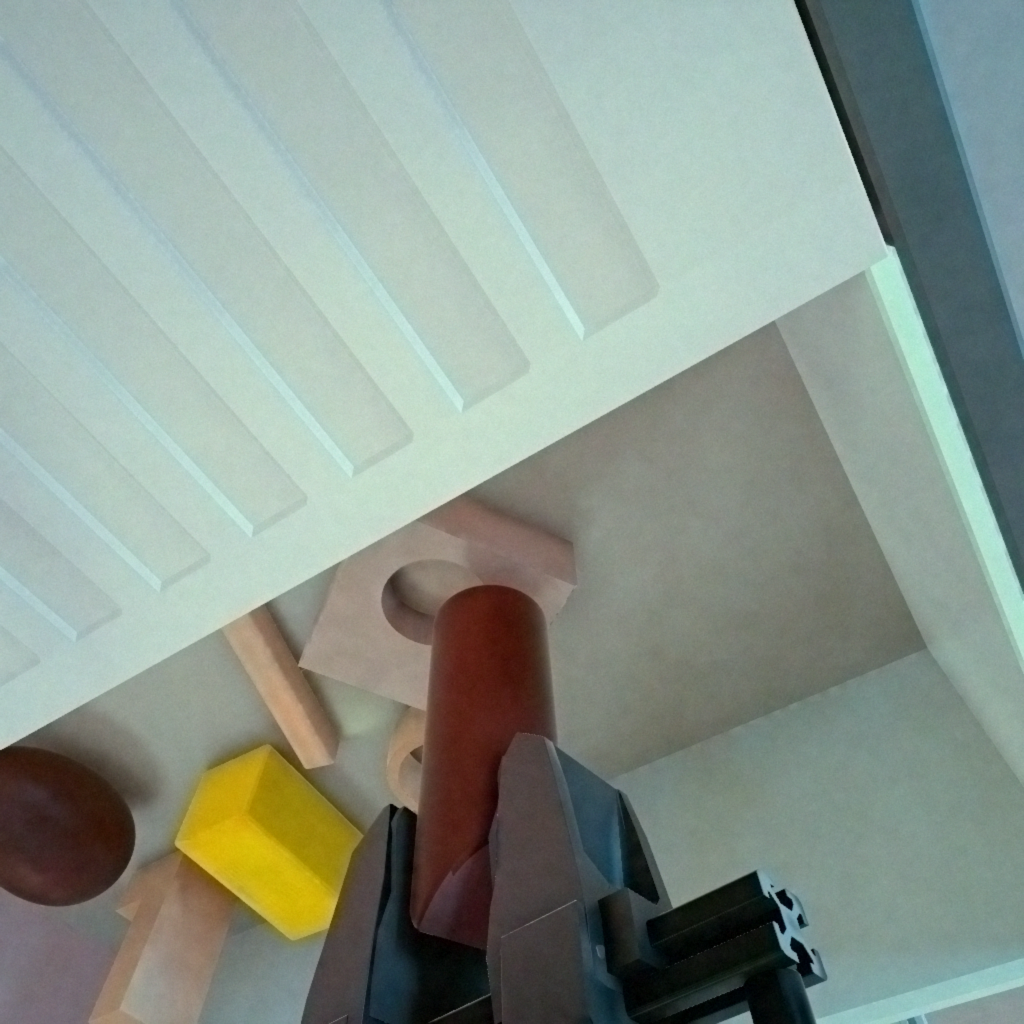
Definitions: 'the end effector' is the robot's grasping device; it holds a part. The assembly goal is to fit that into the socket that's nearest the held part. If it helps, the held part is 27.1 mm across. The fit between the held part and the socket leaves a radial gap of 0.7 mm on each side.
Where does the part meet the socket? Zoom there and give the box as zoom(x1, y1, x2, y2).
zoom(250, 410, 810, 970)
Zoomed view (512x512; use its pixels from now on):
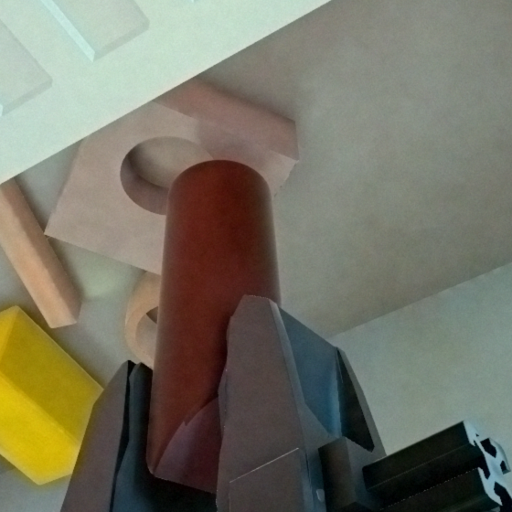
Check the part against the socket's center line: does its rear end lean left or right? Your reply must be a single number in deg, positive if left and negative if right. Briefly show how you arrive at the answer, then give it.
Leading end at (219, 198)
50 mm back along its center line: (220, 367)
If it were straight, that would be at (213, 356)
The difference has a component of 9.0 px right
At about 4.95 px/mm, that's 9.0 / 4.95 = 1.8 mm
Its rear end leans asin(1.8 / 50) = 2° that way, so its leading end points left
Final answer: -2
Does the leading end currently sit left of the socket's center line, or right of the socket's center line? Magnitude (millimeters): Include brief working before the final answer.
Leading end at (219, 198), socket at (169, 177)
Gap along the axis ≈ 18.7 mm
Pushed straight in, it lands at (221, 156)
Its miss has a component of 49.8 px right
Scale that way ≈ 3.51 px/mm
Offset = 49.8 / 3.51 = 14.2 mm
Final answer: 14.2 mm right
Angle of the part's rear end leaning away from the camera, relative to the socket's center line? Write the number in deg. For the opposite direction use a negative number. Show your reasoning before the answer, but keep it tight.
If it were straight, the part would be seen about 39° from end-on
It's seen about 43° from end-on
Its rear end leans 43 - 39 = 4° away from the camera, so its leading end points toward the camera
Final answer: 4
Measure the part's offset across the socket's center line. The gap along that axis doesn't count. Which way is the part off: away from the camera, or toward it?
toward
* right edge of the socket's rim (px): (218, 181)
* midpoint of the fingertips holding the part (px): (211, 349)
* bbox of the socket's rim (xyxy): [120, 136, 218, 215]
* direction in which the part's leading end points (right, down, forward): [-0.03, -0.56, 0.83]
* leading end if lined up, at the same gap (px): (163, 220)
